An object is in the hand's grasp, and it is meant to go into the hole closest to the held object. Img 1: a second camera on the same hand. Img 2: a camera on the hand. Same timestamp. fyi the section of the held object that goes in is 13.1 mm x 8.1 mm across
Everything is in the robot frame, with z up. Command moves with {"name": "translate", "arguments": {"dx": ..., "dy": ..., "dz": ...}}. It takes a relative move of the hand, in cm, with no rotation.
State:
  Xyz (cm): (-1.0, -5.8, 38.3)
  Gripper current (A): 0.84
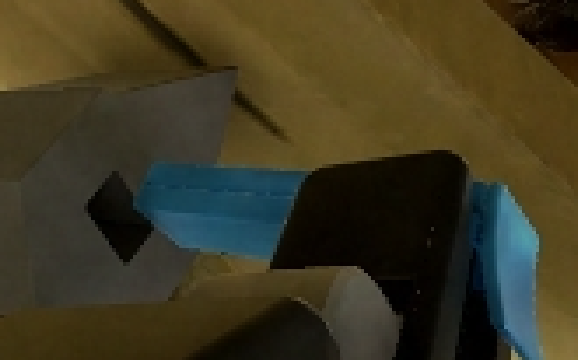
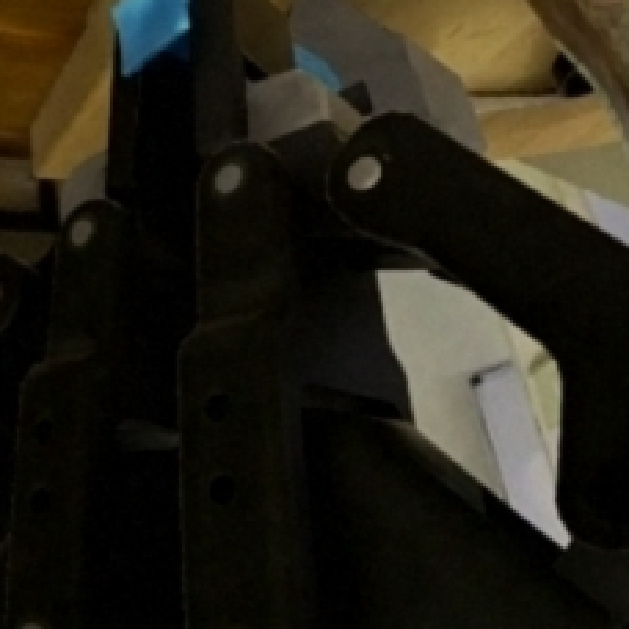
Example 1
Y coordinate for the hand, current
-5.8 cm
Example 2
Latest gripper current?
0.84 A
